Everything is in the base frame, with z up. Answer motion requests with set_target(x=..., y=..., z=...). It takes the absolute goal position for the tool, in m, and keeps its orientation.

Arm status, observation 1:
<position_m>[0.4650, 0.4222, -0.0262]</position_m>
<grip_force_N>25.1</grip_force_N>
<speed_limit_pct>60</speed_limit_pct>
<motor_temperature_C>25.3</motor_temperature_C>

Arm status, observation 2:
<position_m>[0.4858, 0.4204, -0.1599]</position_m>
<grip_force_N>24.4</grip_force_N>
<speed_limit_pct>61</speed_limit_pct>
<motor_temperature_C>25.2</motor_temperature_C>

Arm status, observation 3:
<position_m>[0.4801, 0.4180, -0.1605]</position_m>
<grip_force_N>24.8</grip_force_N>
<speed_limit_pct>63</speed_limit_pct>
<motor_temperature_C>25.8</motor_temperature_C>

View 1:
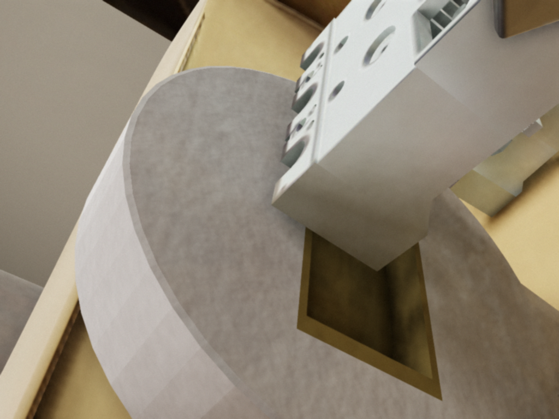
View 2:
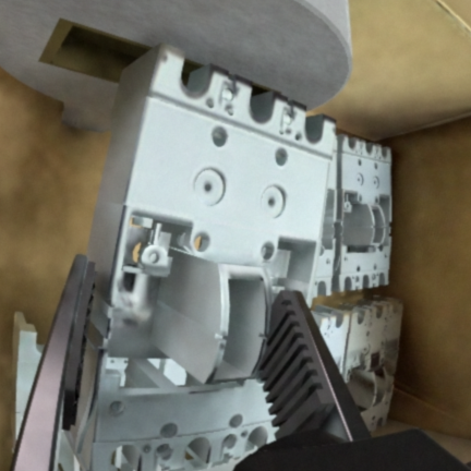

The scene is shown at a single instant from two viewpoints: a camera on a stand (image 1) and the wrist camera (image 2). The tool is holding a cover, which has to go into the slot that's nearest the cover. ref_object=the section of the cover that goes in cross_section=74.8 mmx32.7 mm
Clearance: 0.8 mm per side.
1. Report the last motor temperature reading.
25.8 C
